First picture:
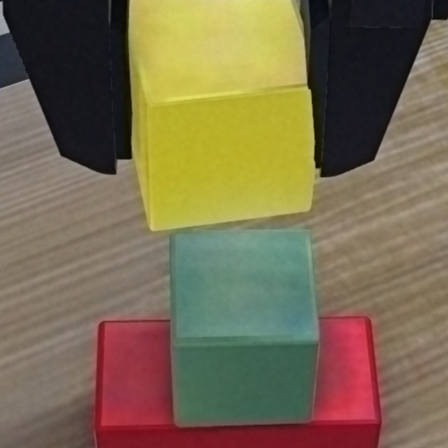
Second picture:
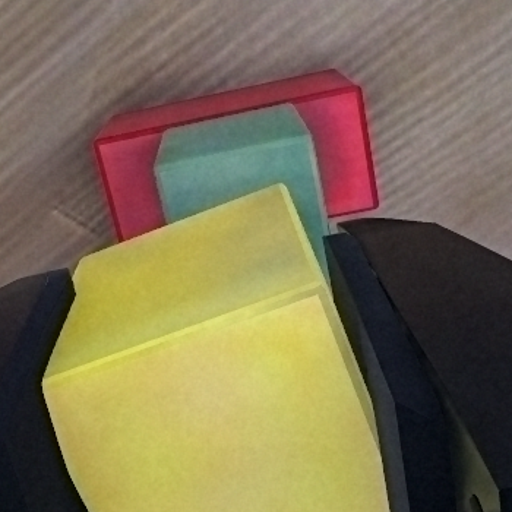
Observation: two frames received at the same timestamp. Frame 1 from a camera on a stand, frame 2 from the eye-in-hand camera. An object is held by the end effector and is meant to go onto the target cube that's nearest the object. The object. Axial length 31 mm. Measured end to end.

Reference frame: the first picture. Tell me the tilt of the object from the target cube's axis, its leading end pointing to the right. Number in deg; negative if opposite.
-1
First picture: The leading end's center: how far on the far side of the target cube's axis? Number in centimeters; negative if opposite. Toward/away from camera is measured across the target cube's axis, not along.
0.09
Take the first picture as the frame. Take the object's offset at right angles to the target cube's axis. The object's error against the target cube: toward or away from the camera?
Away
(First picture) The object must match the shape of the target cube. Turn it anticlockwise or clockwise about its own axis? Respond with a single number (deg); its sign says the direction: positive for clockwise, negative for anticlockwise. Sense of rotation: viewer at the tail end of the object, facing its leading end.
9
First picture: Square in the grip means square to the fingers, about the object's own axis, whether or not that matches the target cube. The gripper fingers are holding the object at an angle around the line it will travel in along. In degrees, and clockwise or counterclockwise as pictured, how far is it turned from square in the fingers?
10 degrees, counterclockwise
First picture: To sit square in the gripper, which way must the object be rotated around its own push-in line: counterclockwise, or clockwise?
It must be rotated clockwise, by 10 degrees.
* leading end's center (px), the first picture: (216, 163)
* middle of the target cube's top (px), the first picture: (243, 282)
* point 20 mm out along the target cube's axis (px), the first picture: (244, 216)
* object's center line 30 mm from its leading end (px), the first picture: (219, 36)
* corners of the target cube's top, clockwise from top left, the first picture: (169, 227), (311, 225), (321, 340), (170, 344)
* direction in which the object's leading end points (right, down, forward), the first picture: [-0.09, 0.61, 0.79]
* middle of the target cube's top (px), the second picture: (247, 225)
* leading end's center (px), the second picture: (219, 312)
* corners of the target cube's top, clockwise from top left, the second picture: (150, 165), (312, 131), (340, 282), (187, 311)
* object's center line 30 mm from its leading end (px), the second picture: (228, 463)
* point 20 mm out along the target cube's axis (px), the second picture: (253, 270)
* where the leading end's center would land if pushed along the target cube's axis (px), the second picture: (217, 225)
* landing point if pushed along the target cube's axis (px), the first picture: (216, 279)
